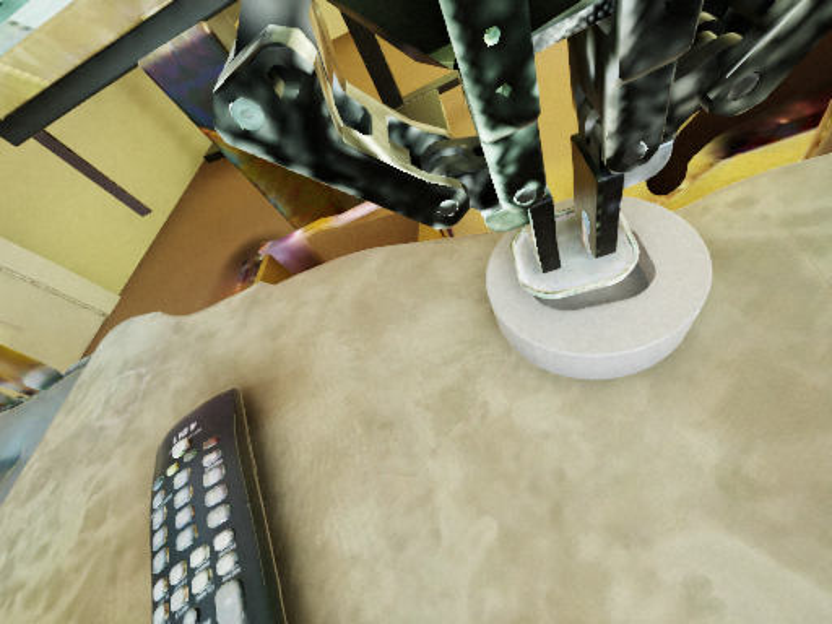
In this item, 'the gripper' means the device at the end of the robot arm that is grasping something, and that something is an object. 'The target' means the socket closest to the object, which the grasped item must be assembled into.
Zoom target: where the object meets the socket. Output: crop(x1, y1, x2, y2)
crop(490, 130, 730, 370)
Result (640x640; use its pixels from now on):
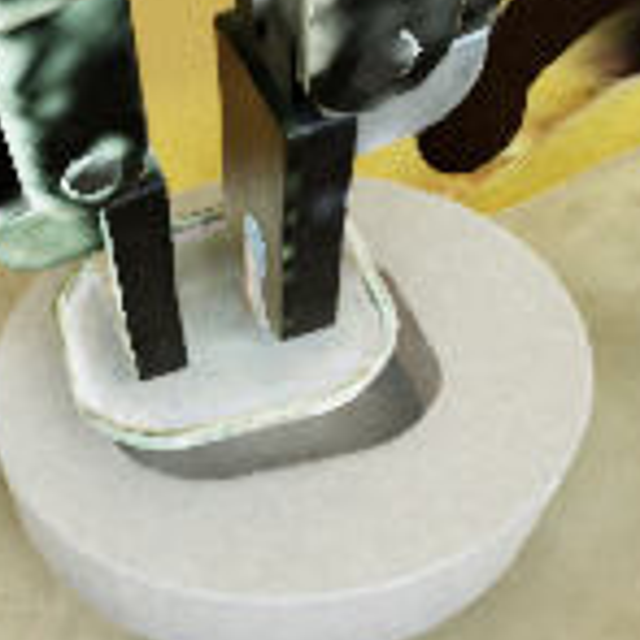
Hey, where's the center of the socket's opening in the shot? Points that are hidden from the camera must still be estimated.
(251, 358)
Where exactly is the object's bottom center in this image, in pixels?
(210, 326)
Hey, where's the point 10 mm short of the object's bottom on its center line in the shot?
(207, 283)
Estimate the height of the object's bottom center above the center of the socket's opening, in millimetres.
9
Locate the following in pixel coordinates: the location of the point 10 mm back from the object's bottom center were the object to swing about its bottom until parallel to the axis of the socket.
(210, 277)
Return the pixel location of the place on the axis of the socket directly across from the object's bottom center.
(252, 319)
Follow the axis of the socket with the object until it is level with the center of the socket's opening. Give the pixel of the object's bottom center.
(211, 364)
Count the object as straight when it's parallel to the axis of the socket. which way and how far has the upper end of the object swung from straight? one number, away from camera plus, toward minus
-5°
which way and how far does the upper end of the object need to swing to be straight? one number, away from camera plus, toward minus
+5°
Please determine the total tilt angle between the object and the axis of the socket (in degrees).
6
